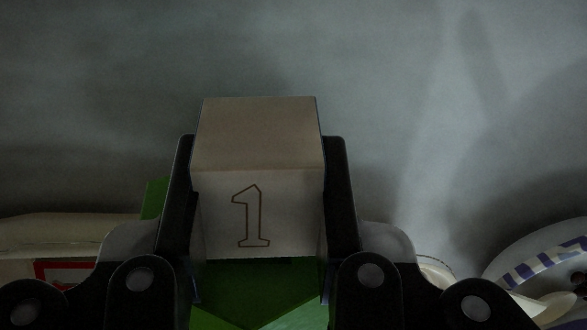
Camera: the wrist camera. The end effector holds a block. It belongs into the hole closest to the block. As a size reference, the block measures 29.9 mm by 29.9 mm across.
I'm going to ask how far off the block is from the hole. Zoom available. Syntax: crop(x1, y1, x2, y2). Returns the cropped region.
crop(140, 50, 420, 330)
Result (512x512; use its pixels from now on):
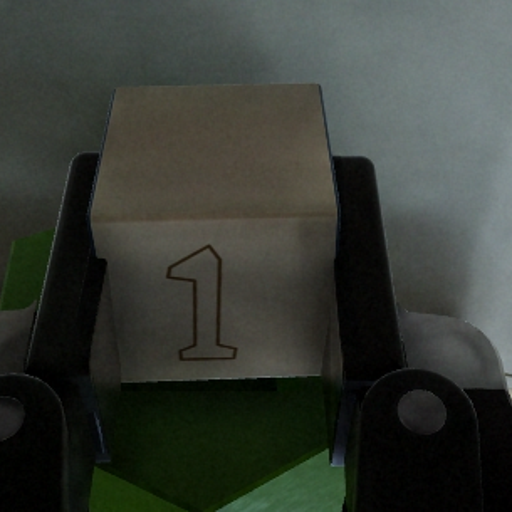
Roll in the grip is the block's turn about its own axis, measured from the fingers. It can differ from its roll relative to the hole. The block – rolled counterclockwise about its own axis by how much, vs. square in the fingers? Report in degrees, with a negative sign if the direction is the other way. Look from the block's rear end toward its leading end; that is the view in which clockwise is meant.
0
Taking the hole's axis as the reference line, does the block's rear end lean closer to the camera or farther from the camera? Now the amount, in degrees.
1° closer
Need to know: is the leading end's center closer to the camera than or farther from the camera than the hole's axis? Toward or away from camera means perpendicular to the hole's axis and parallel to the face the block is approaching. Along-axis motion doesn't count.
Closer
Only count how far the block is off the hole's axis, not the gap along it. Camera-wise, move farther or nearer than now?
Farther
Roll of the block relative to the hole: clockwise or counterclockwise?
Clockwise
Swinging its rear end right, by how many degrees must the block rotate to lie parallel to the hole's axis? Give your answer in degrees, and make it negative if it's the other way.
7
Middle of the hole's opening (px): [195, 315]
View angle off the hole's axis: 44°
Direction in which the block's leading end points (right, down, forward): [0.00, 0.78, 0.63]
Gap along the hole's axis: 9.6 mm
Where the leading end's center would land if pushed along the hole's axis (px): [220, 347]
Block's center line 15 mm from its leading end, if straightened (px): [233, 228]
